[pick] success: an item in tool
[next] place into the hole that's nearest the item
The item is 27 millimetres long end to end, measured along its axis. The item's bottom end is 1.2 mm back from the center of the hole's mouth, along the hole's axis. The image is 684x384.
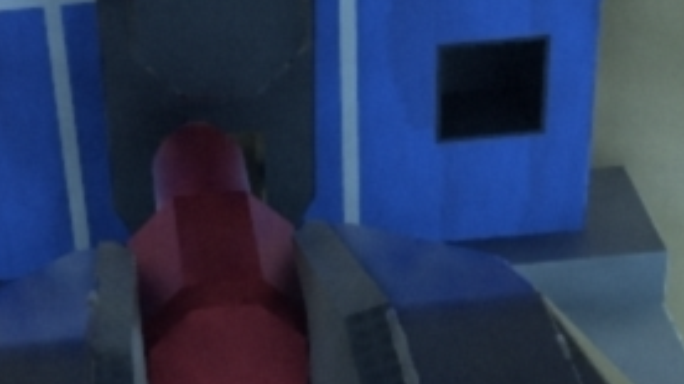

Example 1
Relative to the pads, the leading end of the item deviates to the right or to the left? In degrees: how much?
0°
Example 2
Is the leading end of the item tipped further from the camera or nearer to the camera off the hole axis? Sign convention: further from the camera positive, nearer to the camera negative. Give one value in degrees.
0
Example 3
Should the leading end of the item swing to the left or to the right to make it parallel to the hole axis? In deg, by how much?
Right, 1°
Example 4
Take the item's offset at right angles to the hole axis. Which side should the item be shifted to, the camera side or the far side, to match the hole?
The far side, 3.7 mm.
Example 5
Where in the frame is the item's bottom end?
(195, 146)
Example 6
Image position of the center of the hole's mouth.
(213, 180)
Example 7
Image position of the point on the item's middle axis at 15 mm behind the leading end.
(212, 259)
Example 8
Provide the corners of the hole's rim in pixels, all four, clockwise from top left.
(157, 137), (264, 130), (266, 221), (163, 228)
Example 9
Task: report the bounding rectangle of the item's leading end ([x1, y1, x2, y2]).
[158, 113, 231, 177]
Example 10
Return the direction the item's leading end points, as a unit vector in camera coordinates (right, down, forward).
[-0.03, -0.57, 0.82]
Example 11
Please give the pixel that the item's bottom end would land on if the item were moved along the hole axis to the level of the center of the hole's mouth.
(194, 138)
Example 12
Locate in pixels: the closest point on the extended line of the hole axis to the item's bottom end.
(214, 188)
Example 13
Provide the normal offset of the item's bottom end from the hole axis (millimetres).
3.8 mm
